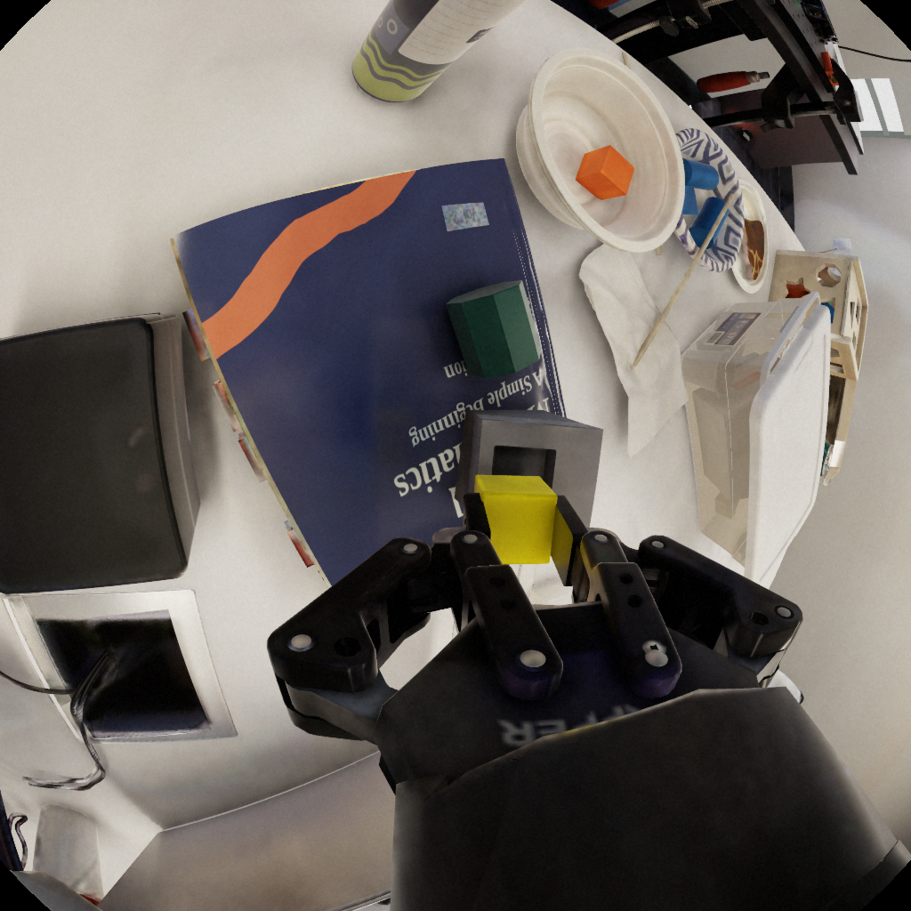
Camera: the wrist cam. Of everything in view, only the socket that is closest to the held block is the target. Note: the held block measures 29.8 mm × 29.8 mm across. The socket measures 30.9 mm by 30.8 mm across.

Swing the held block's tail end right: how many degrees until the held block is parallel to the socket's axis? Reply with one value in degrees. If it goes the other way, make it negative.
0
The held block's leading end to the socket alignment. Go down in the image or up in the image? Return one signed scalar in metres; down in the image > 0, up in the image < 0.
-0.010
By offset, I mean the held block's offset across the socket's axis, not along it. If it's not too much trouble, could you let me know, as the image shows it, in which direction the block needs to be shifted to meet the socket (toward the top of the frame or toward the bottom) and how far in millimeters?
Toward the top of the frame, 10 mm
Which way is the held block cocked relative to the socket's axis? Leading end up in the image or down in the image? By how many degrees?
Up, 2 deg
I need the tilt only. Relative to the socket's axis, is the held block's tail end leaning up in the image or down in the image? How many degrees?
Down, 2 deg
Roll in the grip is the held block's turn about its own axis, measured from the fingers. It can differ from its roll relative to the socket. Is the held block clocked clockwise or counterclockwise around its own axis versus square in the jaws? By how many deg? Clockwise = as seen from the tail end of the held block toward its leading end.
Clockwise, 1 deg
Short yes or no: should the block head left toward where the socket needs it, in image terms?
No
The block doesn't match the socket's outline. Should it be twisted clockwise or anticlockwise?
clockwise
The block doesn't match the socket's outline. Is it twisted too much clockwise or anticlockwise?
anticlockwise
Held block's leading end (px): (505, 506)
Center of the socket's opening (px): (522, 478)
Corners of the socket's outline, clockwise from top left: (494, 445), (556, 449), (549, 510), (488, 507)
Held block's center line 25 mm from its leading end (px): (515, 526)
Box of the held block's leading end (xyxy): [471, 474, 540, 536]
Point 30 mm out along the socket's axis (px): (537, 494)
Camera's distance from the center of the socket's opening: 20.4 cm
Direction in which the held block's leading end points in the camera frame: [-0.05, -0.21, 0.98]
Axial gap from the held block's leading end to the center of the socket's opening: 0.013 m
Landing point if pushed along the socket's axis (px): (501, 499)
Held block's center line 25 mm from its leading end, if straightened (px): (516, 524)
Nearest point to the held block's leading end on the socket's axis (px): (528, 485)
